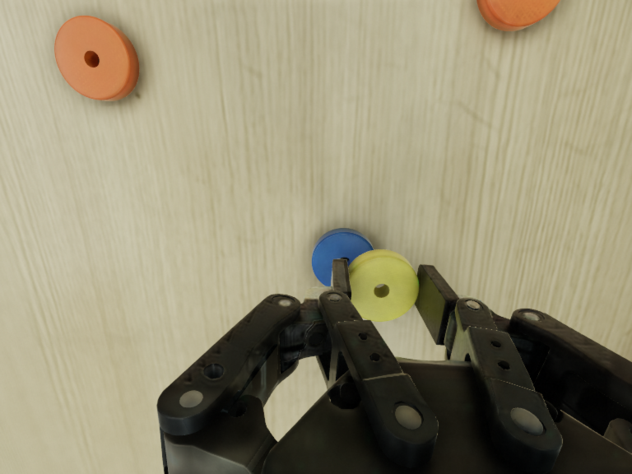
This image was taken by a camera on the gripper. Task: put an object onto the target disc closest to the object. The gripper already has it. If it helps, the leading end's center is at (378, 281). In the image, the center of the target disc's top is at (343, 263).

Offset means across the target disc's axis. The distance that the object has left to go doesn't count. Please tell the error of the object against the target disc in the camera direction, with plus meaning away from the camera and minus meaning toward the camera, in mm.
+6 mm
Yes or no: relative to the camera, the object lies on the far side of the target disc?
Yes
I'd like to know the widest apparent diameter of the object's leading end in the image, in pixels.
71
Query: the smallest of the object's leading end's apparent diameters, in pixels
62
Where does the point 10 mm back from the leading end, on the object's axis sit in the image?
(381, 290)
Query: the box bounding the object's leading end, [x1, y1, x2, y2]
[343, 248, 414, 311]
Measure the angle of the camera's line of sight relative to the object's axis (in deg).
29
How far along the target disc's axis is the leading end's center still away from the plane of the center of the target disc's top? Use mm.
20 mm
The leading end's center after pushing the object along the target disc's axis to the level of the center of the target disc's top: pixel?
(373, 265)
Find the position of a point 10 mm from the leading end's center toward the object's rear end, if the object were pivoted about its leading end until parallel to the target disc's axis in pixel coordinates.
(381, 290)
